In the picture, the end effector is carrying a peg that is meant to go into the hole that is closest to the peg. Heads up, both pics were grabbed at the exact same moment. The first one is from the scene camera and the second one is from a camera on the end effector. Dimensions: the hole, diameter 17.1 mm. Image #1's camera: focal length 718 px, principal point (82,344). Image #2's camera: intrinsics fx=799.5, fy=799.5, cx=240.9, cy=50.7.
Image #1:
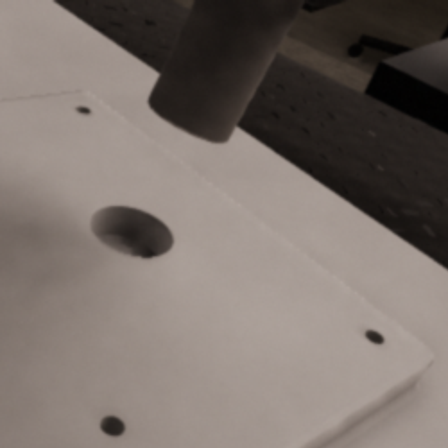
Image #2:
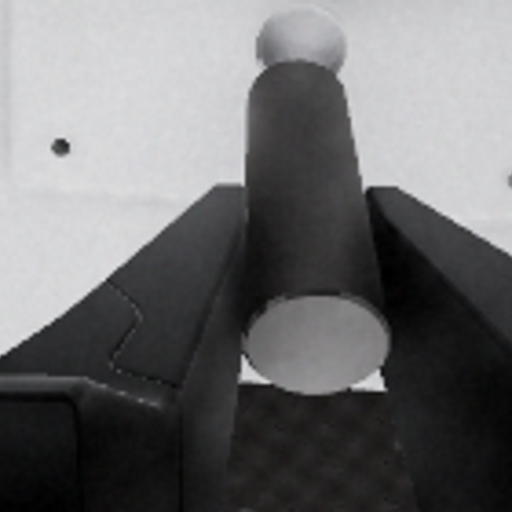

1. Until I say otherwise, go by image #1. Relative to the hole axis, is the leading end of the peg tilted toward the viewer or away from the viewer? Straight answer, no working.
toward
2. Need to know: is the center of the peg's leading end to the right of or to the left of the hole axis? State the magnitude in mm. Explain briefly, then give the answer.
Leading end at (186,122), hole at (131,230)
Gap along the axis ≈ 24.5 mm
Pushed straight in, it lands at (148,234)
Its miss has a component of 16.9 px to the right
Scale that way ≈ 4.97 px/mm
Offset = 16.9 / 4.97 = 3.4 mm
Final answer: right, 3.4 mm
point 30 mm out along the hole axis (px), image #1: (178,88)
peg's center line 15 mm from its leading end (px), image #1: (228,40)
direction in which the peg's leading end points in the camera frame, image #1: [-0.40, 0.77, 0.51]
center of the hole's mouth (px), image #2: (301,49)
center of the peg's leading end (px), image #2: (296,101)
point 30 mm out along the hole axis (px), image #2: (316,99)
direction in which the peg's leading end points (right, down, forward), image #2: [0.02, -0.48, 0.88]
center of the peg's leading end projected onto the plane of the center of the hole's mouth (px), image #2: (287,60)
